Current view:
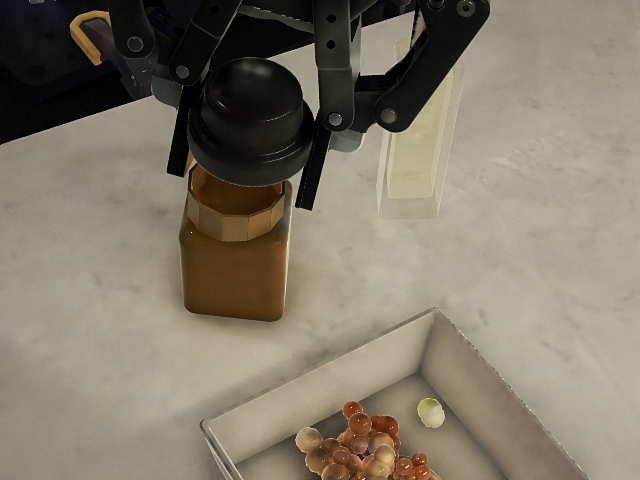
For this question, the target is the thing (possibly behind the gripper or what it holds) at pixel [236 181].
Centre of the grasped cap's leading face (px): [250, 144]
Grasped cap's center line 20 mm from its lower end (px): [252, 108]
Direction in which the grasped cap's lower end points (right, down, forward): [-0.09, 0.57, 0.82]
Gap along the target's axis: 24.1 mm
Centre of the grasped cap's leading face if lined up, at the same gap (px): [238, 136]
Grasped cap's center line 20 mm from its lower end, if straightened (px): [252, 103]
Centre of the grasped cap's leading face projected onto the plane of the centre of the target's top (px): [247, 189]

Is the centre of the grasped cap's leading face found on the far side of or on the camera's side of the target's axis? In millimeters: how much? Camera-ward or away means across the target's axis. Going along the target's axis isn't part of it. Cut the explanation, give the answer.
3.8 mm to the camera's side

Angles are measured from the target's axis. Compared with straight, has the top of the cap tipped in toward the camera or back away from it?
It has tipped 7.4 degrees in toward the camera.

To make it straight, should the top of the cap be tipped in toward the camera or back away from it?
It should be tipped 7.4 degrees back away from the camera.

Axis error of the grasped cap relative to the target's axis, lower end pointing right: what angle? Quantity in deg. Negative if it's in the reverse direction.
-0.4
